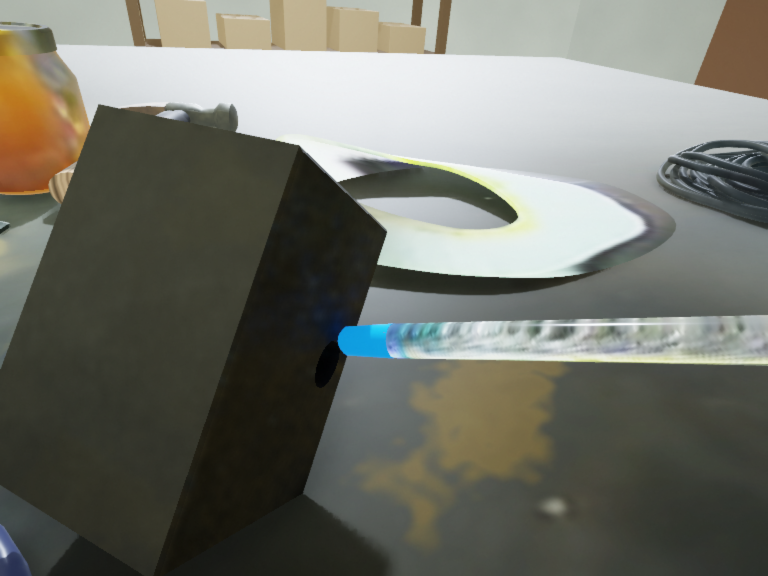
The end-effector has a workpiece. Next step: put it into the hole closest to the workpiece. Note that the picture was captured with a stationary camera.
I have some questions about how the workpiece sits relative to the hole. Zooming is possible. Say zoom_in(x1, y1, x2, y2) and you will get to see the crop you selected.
zoom_in(280, 270, 440, 430)
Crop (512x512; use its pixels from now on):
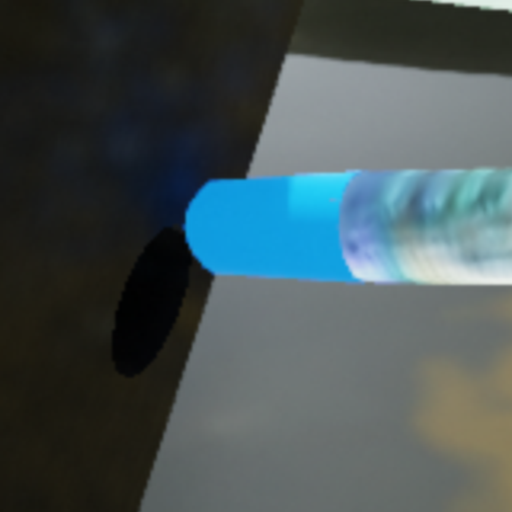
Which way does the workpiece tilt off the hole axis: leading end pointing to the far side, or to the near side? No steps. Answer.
Far side
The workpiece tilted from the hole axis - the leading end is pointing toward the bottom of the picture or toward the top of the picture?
Down
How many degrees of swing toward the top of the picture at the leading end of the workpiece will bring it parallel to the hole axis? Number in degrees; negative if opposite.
15
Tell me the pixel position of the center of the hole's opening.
(152,301)
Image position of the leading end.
(202,226)
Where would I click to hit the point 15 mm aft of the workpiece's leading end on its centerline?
(365,226)
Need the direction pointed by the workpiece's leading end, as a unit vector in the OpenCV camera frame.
[-0.87, 0.06, 0.50]
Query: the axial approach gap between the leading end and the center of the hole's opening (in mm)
2.2
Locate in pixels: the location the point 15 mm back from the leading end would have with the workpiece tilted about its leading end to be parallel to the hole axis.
(372,286)
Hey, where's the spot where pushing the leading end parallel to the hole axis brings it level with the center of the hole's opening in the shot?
(178,218)
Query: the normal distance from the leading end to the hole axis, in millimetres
7.0
